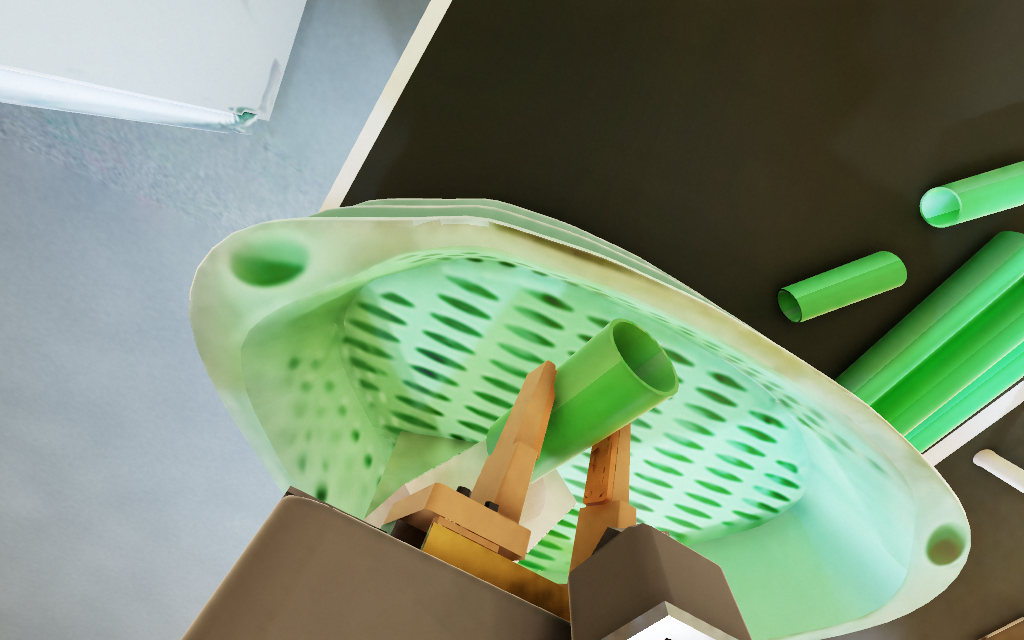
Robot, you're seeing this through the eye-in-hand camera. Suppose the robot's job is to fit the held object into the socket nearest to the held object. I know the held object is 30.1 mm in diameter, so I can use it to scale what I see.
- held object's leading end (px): (515, 450)
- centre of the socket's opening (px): (517, 484)
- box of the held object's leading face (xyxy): [486, 418, 543, 485]
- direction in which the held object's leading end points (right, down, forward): [-0.55, 0.60, 0.58]
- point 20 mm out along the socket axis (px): (542, 468)
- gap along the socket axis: 15.2 mm
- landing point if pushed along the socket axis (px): (497, 462)
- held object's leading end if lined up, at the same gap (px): (536, 472)
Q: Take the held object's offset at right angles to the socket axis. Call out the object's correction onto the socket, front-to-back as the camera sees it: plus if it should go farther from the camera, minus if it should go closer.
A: +3.8 mm
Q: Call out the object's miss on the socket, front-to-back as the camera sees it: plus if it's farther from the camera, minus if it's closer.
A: -3.8 mm
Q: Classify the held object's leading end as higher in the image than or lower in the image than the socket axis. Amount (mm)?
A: higher, 12.5 mm
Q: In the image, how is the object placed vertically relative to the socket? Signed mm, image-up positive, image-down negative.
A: +12.5 mm
